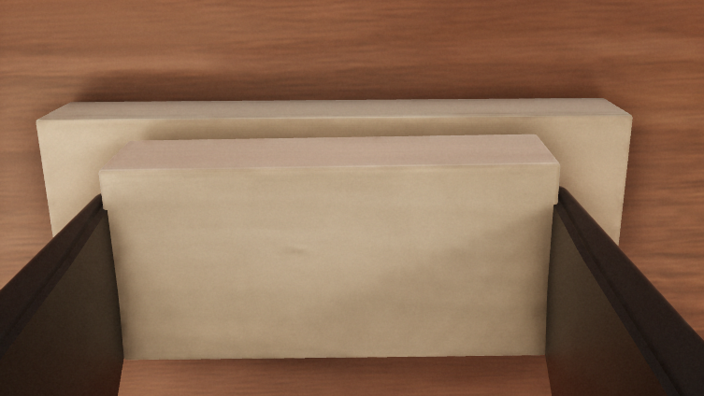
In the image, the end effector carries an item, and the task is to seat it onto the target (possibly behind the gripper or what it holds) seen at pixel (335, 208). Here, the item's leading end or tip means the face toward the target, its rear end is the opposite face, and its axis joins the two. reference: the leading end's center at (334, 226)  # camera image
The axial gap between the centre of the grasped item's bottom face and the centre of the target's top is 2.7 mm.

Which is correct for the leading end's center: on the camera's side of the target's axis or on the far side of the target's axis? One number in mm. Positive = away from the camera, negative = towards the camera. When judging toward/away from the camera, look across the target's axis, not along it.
+2
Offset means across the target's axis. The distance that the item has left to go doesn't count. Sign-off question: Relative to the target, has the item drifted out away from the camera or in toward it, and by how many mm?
Out away from the camera, 2 mm
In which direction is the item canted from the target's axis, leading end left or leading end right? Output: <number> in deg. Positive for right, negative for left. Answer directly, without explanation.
0
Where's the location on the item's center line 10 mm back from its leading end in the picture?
(332, 252)
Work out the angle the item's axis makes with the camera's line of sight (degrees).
21°
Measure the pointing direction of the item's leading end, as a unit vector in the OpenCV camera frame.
[0.00, -0.33, 0.95]
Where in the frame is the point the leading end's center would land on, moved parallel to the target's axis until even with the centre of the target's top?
(335, 220)
